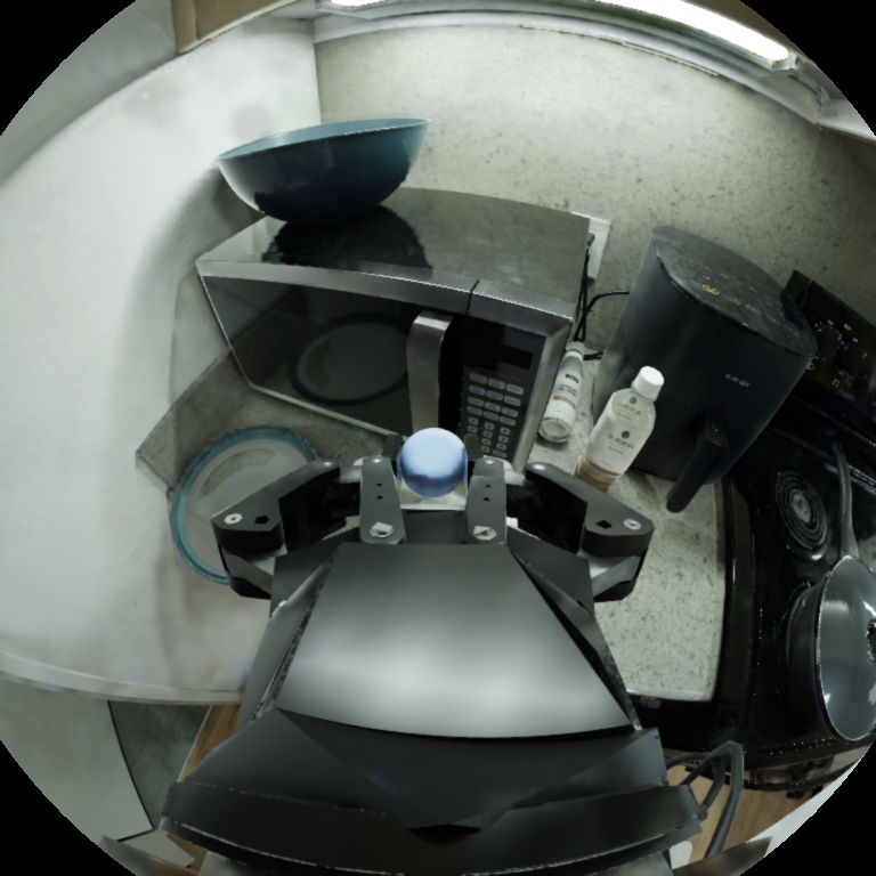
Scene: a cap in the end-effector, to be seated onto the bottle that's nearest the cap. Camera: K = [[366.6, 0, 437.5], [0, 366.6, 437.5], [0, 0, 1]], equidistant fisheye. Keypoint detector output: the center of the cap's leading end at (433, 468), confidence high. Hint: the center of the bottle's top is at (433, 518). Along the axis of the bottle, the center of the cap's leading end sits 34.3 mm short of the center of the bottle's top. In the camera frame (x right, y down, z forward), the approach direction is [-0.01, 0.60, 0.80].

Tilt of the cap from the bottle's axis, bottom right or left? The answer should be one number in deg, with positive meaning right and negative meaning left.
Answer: 0
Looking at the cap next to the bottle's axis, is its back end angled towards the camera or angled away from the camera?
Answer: towards
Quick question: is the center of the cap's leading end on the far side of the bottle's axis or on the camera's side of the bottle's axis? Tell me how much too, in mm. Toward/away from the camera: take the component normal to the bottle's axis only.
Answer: far side, 12.3 mm
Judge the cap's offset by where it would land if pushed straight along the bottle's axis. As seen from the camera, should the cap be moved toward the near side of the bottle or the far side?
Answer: near
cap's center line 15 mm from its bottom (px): (433, 454)
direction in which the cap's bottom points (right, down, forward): [-0.01, 0.51, 0.86]
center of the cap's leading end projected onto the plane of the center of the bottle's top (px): (433, 499)
